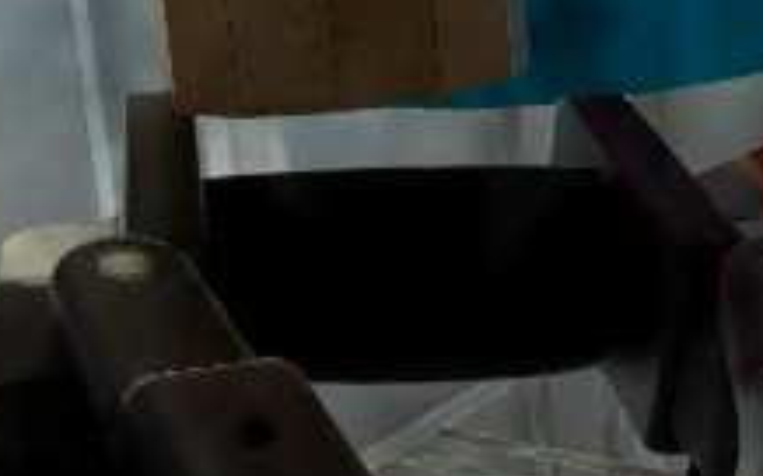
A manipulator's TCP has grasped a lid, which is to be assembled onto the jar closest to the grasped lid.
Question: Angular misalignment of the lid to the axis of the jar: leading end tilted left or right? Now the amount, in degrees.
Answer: right, 4 degrees
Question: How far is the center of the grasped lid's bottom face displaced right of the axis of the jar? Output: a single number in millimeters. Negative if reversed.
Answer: 3
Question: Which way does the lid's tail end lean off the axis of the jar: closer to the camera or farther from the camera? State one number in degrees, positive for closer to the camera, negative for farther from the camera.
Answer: 15
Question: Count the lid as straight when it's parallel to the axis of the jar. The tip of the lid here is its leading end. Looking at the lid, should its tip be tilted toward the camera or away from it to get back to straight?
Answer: toward
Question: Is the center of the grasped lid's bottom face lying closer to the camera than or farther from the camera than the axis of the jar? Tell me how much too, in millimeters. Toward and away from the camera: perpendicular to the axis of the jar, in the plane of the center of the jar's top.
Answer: Hard to tell from this view: somewhere between 7 mm closer and 4 mm farther. A closer look or another angle would help.
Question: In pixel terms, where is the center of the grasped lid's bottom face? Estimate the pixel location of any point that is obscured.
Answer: x=385, y=177
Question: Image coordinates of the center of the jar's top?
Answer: x=347, y=85
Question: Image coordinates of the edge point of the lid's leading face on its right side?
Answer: x=599, y=170
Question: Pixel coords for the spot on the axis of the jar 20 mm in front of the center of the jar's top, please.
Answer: x=367, y=269
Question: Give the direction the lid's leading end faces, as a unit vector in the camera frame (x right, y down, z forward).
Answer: [-0.03, -0.99, 0.11]
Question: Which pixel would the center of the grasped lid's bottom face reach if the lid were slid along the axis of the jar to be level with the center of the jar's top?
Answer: x=375, y=82
